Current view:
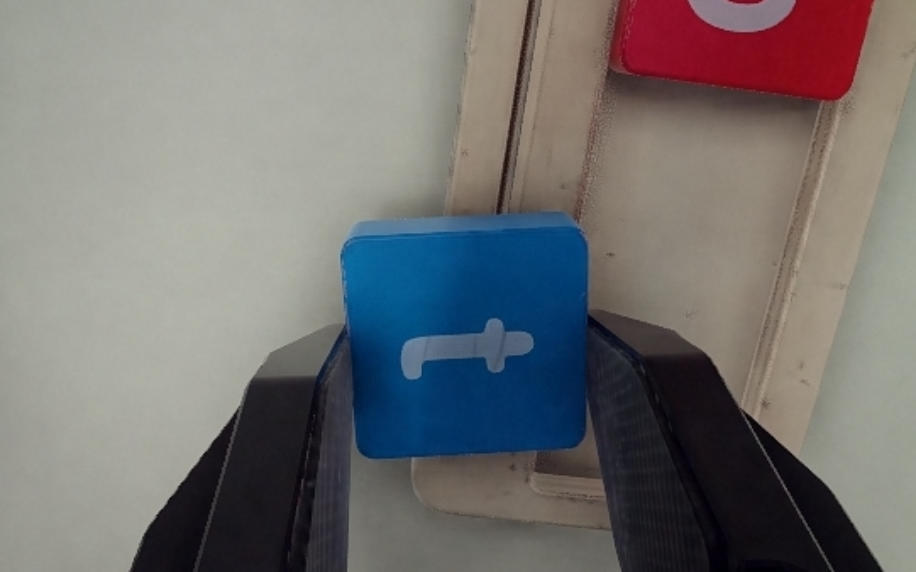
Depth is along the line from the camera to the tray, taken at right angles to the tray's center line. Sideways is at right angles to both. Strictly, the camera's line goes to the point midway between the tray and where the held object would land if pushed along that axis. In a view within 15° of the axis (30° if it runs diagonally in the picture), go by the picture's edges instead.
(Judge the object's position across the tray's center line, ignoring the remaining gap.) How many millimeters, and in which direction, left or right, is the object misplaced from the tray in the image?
28.5 mm, left

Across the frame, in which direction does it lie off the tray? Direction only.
left

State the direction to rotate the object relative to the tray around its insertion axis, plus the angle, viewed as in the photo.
clockwise, 9.9°

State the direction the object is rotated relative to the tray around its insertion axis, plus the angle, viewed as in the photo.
counterclockwise, 9.9°
